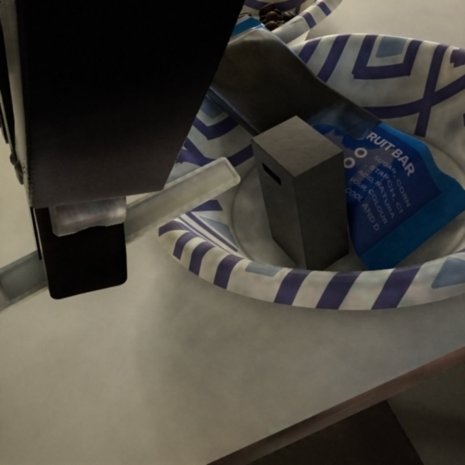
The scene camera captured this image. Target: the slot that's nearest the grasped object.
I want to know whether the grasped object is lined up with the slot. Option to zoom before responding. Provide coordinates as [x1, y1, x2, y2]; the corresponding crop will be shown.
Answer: [130, 90, 350, 310]
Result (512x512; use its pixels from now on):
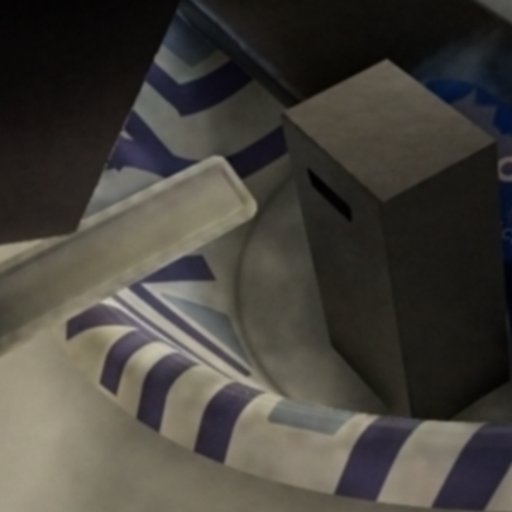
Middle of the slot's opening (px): (329, 195)
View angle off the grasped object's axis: 74.6 deg
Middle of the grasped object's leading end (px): (240, 183)
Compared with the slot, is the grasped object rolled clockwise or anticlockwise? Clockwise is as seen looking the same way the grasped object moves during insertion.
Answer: Clockwise
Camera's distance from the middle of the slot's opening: 16.2 cm
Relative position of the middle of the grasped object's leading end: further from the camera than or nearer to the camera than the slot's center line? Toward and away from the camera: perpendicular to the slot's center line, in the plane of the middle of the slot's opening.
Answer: Nearer
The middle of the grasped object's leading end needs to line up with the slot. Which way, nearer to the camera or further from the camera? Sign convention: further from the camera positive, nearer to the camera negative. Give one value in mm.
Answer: +1.2
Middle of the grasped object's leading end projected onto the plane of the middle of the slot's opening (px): (308, 148)
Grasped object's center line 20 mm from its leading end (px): (111, 253)
